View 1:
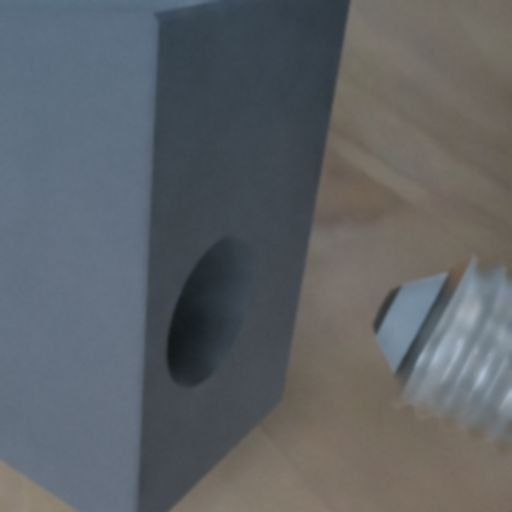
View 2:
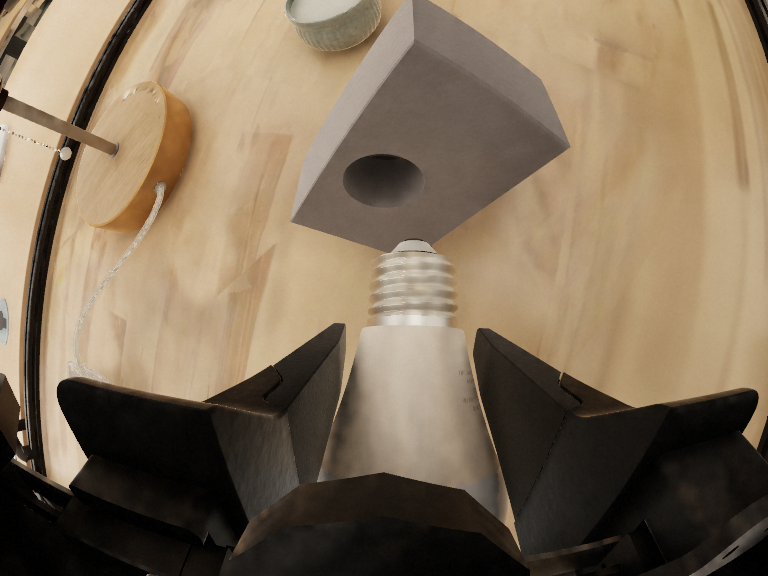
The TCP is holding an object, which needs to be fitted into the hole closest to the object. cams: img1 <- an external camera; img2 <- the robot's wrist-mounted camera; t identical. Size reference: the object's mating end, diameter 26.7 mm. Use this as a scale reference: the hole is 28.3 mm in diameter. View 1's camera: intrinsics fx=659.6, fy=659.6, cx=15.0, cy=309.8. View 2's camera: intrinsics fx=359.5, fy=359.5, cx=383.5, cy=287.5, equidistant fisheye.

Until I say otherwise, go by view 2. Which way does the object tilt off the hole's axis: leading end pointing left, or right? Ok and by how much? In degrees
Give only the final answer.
0°
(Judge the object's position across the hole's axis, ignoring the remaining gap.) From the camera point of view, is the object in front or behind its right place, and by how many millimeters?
In front, 0.7 mm
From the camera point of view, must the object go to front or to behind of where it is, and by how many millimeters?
To behind, 0.7 mm
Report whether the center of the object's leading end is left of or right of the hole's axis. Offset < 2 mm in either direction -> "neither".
right
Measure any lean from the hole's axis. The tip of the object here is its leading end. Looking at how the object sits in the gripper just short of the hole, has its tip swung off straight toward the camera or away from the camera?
Its tip has swung 12° toward the camera.
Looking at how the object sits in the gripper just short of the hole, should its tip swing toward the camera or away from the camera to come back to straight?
Its tip should swing 12° away from the camera.
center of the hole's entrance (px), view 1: (212, 313)
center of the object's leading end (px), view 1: (380, 307)
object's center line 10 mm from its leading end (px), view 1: (449, 334)
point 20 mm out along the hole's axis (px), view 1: (326, 353)
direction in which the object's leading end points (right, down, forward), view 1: [-0.78, -0.42, 0.47]
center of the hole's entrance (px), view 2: (383, 183)
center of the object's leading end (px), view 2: (414, 240)
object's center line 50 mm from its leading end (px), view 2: (410, 408)
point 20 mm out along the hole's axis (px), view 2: (380, 231)
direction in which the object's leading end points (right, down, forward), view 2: [0.03, -0.98, 0.21]
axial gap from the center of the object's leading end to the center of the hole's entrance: 23.7 mm
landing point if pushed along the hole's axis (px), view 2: (413, 182)
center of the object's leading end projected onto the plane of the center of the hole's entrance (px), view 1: (240, 266)
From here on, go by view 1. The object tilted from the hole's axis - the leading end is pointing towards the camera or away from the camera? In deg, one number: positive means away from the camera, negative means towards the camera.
-11
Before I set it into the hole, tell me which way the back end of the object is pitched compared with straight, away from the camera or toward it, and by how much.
Away from the camera by 11°
